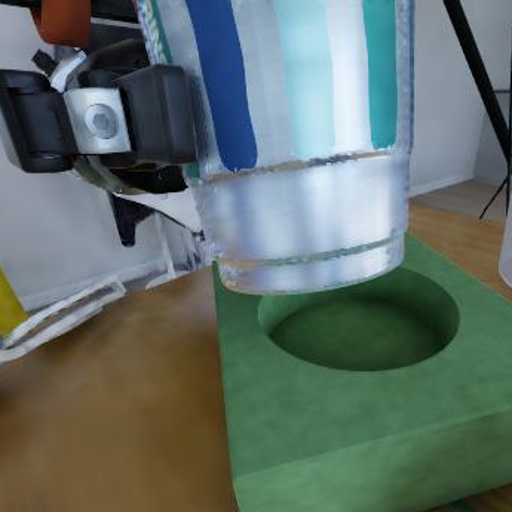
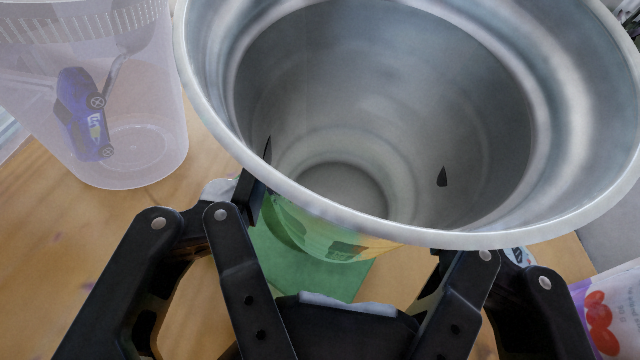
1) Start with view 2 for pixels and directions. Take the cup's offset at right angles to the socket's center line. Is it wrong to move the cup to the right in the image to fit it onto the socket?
Yes
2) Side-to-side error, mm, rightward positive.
14 mm
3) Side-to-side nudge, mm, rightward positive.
-14 mm
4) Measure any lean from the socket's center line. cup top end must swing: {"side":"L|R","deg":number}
{"side":"R","deg":2}
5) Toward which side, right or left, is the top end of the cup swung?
left
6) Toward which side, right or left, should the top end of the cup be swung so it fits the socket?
right
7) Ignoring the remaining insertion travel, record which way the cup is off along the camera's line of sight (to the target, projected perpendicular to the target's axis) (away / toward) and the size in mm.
Toward, 9 mm
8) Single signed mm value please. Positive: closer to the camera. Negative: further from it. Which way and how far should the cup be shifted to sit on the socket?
-9
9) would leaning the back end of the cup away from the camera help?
yes
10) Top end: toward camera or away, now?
toward
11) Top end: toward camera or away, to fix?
away
